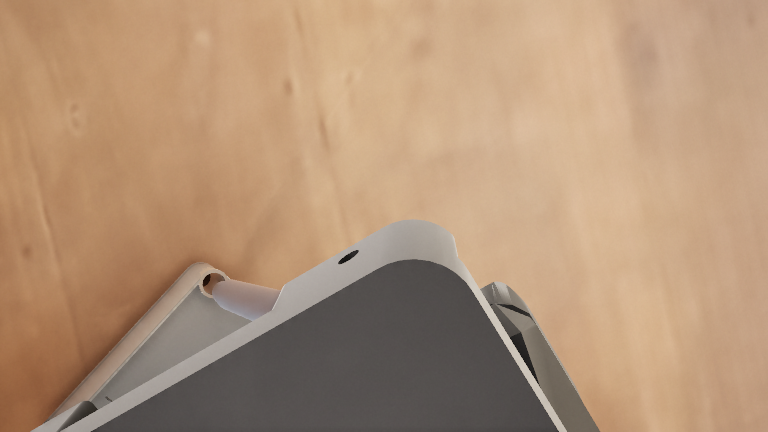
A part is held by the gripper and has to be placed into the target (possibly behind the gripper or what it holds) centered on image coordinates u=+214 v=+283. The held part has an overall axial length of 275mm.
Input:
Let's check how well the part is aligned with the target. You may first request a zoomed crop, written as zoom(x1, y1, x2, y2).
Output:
zoom(170, 230, 270, 330)
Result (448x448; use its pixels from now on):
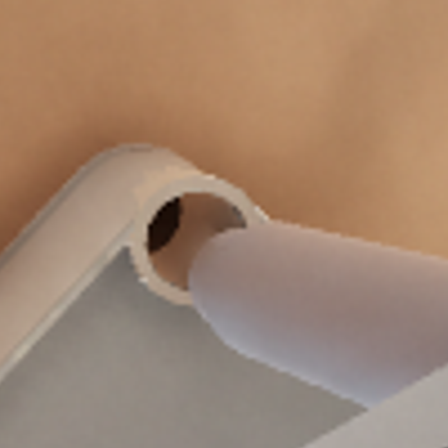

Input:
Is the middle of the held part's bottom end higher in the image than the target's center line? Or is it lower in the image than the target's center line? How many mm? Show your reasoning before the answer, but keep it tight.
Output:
Leading end at (240, 279), target at (198, 240)
Gap along the axis ≈ 20.2 mm
Pushed straight in, it lands at (213, 266)
Its miss has a component of 26.4 px toward the bottom of the picture
Scale that way ≈ 7.85 px/mm
Offset = 26.4 / 7.85 = 3.4 mm
Final answer: 3.4 mm lower

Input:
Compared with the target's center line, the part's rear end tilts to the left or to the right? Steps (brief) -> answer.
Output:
Leading end at (240, 279)
50 mm back along its center line: (334, 310)
If it were straight, that would be at (318, 319)
The difference has a component of 16.3 px to the right
At about 9.37 px/mm, that's 16.3 / 9.37 = 1.7 mm
Its rear end leans asin(1.7 / 50) = 2° that way, so its leading end points to the left
Final answer: Right

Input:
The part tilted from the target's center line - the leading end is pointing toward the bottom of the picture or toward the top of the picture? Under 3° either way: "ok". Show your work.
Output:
Leading end at (240, 279)
50 mm back along its center line: (334, 310)
If it were straight, that would be at (318, 319)
The difference has a component of 8.2 px toward the top of the picture
At about 9.36 px/mm, that's 8.2 / 9.36 = 0.9 mm
Its rear end leans asin(0.9 / 50) = 1° that way, so its leading end points toward the bottom of the picture
Final answer: ok

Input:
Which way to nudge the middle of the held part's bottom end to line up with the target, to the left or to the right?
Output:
Left
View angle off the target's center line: 10°
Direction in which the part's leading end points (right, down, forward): [-0.41, 0.03, 0.91]
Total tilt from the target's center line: 2°
